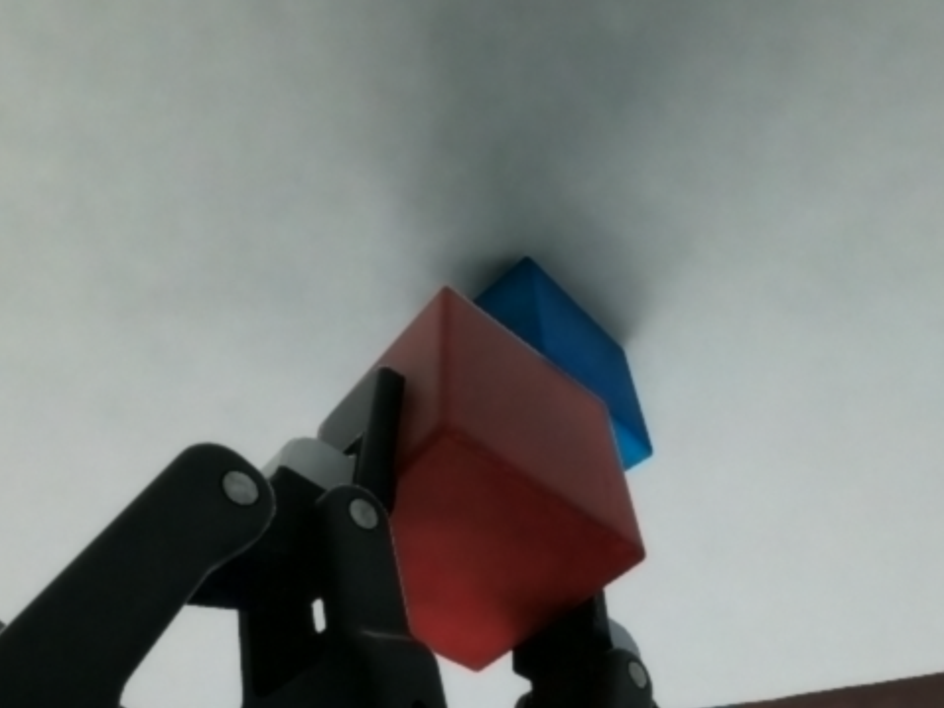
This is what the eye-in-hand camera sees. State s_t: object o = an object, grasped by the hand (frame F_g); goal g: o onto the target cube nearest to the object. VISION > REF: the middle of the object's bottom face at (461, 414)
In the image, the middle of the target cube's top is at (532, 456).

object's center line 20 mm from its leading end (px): (461, 469)
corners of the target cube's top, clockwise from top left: (406, 456), (543, 354), (657, 455), (523, 535)
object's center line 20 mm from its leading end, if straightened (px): (462, 474)
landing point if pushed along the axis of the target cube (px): (460, 377)
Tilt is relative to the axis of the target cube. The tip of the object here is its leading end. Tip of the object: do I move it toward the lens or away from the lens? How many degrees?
Toward the lens, 4.6°
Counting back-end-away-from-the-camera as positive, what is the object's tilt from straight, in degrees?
-4.6 degrees
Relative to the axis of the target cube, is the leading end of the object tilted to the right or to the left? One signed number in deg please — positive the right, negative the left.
+0.2
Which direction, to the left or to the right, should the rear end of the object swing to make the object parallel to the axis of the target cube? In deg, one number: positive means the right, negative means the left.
+0.2
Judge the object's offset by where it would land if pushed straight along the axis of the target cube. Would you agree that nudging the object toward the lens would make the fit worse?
Yes
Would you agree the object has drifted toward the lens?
Yes
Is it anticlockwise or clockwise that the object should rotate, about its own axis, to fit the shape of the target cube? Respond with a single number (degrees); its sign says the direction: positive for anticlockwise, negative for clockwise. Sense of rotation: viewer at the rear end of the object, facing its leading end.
-5.9
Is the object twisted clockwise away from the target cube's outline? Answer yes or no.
No
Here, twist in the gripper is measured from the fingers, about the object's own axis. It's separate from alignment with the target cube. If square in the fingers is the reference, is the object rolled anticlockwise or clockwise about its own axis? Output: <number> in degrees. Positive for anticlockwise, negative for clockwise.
+2.3
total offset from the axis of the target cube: 35 mm
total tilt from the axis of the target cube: 4.6°
